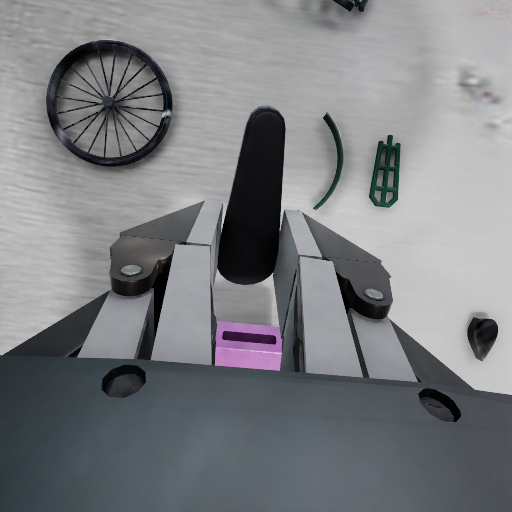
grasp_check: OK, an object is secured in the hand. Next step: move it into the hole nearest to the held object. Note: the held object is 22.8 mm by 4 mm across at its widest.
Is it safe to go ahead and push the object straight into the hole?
No. Swing the object's rear end 12 deg farther from the camera, pivoting on its leading end. Roll it 6 deg clockwise, as seen from its rear end. Shift the object 0.0051 m right and 0.0078 m farther from the camera. Then slide it straight in.
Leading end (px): [243, 282]
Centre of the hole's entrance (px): [249, 337]
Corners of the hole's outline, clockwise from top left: [223, 330], [276, 335], [276, 344], [221, 339]
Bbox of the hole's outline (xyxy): [221, 330, 276, 344]
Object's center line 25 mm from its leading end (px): [250, 230]
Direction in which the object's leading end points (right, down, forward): [-0.12, 0.78, 0.61]
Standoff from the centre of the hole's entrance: 0.0335 m
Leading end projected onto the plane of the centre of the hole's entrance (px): [236, 347]
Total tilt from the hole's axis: 12 deg
